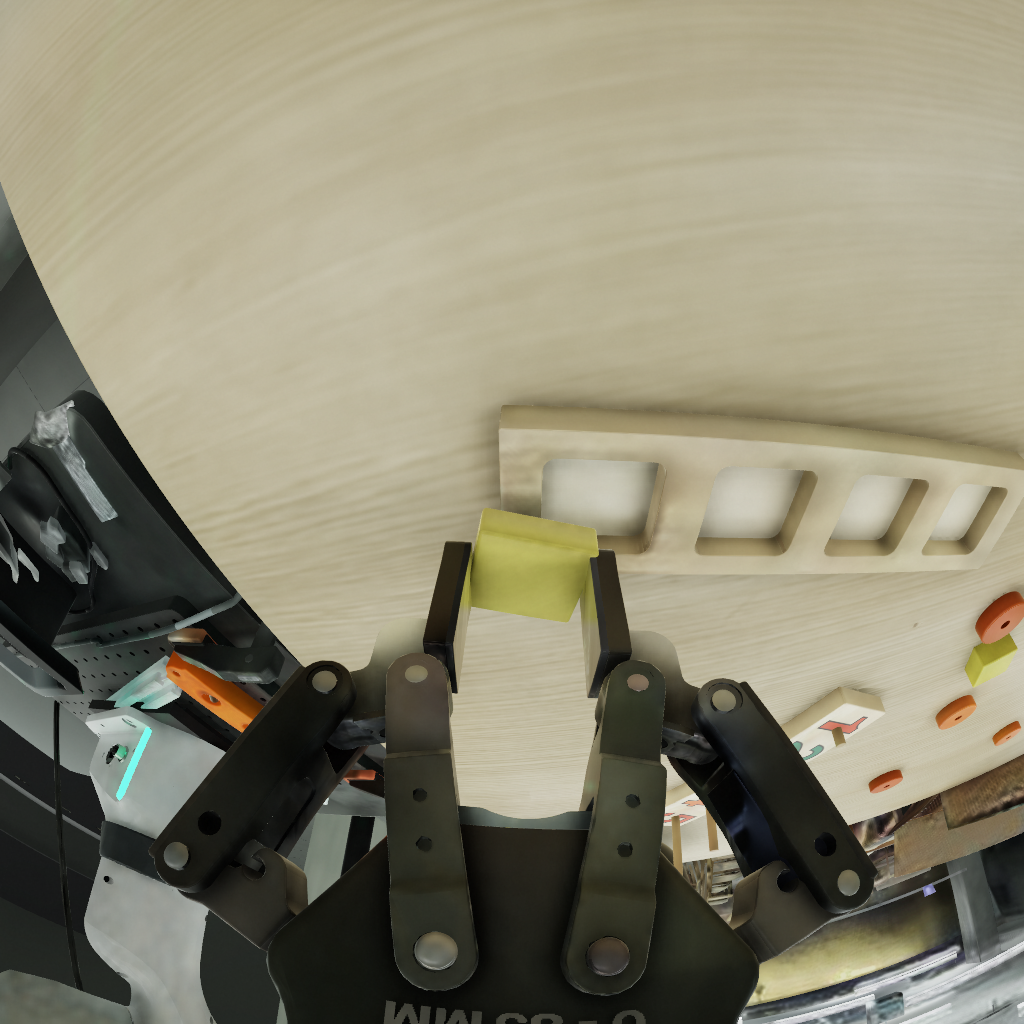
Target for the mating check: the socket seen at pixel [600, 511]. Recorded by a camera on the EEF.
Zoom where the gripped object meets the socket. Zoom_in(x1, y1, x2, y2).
zoom_in(400, 370, 850, 820)
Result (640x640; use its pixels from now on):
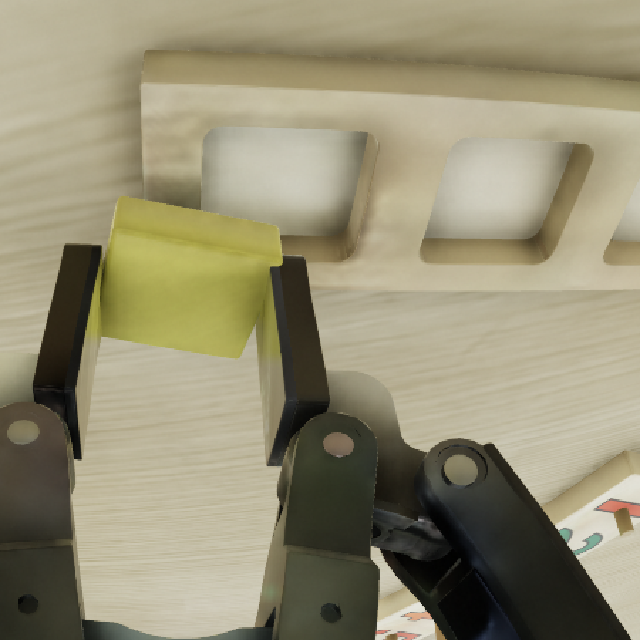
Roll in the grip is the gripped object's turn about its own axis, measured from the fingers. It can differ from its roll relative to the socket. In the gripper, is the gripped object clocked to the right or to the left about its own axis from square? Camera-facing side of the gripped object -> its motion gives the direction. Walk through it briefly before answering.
Across its leading end, its midline runs from x=106, y=248 to x=258, y=276
Square in the fingers, that would run from x=105, y=258 to x=261, y=267
So it's rolled about 10° to the right
Final answer: Right
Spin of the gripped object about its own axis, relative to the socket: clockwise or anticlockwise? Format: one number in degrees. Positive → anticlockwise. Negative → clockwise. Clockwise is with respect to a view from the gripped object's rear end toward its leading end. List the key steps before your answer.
Across its leading end, its midline runs from x=106, y=248 to x=258, y=276
Matched to the socket, that would run from x=105, y=260 to x=261, y=265
So it's rolled about 12° clockwise
Final answer: -12
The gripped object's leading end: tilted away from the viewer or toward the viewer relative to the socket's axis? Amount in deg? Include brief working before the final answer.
Leading end at x=183, y=263
10 mm back along its center line: x=182, y=298
If it were straight, that would be at x=182, y=299
The difference has a component of 0.8 px toward the viewer
At about 3.54 px/mm, that's 0.8 / 3.54 = 0.2 mm
Its rear end leans asin(0.2 / 10) = 1° that way, so its leading end points away from the viewer
Final answer: 1 degree away
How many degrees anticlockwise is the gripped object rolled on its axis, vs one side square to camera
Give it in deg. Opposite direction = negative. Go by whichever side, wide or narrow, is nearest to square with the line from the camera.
-12
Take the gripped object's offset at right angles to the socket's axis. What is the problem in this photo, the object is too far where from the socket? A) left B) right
A
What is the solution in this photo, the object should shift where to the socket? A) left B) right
B
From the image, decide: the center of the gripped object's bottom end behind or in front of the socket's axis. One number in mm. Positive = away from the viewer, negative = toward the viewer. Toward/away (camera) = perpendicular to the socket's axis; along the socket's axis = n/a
+5.2
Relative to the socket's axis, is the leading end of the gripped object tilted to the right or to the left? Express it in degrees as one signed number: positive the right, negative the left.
0
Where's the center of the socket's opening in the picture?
x=284, y=200
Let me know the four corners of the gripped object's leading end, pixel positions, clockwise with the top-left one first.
x=118, y=192, x=280, y=223, x=238, y=323, x=95, y=298
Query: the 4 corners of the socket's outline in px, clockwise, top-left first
x=203, y=125, x=382, y=132, x=352, y=264, x=196, y=260
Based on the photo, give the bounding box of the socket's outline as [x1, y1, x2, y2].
[196, 125, 382, 264]
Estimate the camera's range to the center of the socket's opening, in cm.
15.3 cm
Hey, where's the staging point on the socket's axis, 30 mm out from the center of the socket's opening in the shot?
x=299, y=307
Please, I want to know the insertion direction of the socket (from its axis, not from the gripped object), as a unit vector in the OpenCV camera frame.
[0.04, -0.64, 0.77]
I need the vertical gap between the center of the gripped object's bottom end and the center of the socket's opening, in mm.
11.7
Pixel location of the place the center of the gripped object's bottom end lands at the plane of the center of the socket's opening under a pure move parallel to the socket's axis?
x=184, y=225
